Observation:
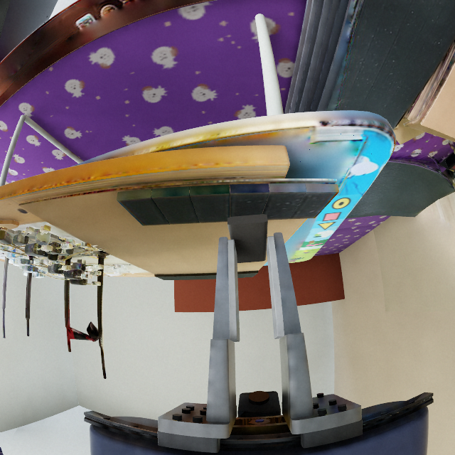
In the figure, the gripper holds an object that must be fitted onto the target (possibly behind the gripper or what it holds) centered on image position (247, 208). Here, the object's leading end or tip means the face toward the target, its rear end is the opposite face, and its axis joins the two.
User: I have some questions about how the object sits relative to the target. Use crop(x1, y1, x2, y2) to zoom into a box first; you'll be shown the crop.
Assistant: crop(190, 160, 290, 260)
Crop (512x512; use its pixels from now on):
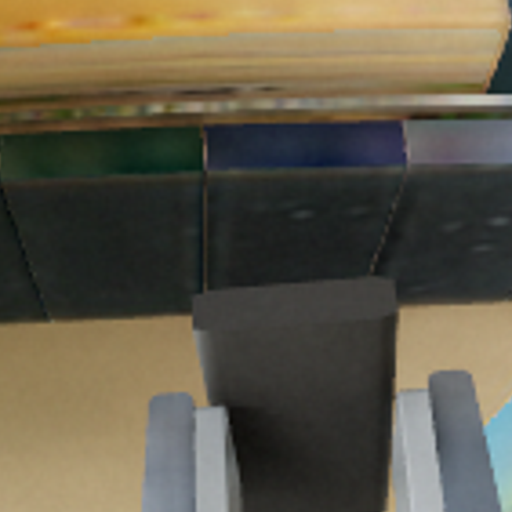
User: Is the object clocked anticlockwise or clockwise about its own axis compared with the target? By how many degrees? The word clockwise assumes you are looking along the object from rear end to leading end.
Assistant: 6 degrees anticlockwise
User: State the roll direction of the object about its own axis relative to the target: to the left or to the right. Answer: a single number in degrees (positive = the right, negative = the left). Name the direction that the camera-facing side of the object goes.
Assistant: -6
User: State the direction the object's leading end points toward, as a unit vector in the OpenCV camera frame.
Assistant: [-0.02, -0.83, 0.56]
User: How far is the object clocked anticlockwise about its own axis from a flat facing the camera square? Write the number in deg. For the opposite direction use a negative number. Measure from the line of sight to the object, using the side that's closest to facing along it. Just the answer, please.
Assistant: 0
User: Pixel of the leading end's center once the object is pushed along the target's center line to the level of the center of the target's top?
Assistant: (289, 250)
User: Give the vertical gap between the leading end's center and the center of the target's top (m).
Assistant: 0.017
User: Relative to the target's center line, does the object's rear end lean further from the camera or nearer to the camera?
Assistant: nearer
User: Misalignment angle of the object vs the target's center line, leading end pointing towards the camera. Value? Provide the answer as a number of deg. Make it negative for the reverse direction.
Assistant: -15
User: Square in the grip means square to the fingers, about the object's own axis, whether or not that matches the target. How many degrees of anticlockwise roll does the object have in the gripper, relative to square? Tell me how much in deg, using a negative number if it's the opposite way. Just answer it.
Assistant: 0
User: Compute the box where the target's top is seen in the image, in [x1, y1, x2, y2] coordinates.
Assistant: [201, 161, 411, 317]
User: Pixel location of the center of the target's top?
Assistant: (292, 249)
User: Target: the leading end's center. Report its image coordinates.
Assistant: (301, 400)
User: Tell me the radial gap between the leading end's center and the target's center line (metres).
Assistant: 0.000
